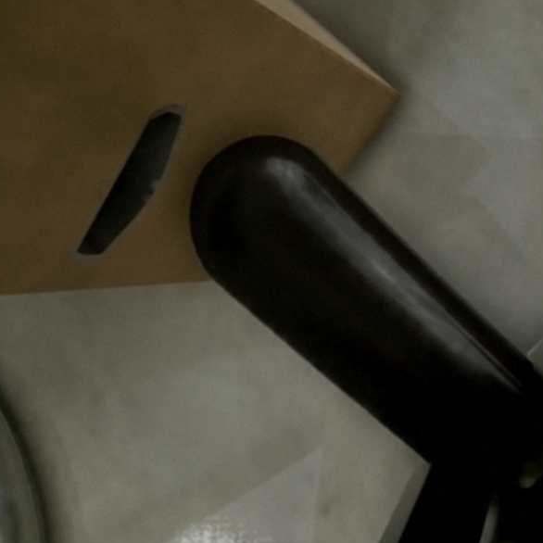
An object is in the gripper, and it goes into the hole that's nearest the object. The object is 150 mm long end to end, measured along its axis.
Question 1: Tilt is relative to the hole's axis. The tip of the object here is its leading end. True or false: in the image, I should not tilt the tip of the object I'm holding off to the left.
True

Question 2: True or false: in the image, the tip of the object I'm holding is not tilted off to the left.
False

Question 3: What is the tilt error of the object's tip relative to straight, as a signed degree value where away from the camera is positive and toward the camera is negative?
-14.9°

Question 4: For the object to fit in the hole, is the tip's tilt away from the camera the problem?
No

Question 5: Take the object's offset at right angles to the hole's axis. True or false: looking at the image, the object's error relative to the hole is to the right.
True

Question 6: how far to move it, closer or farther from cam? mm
farther, 1.3 mm

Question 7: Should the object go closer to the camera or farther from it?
Farther
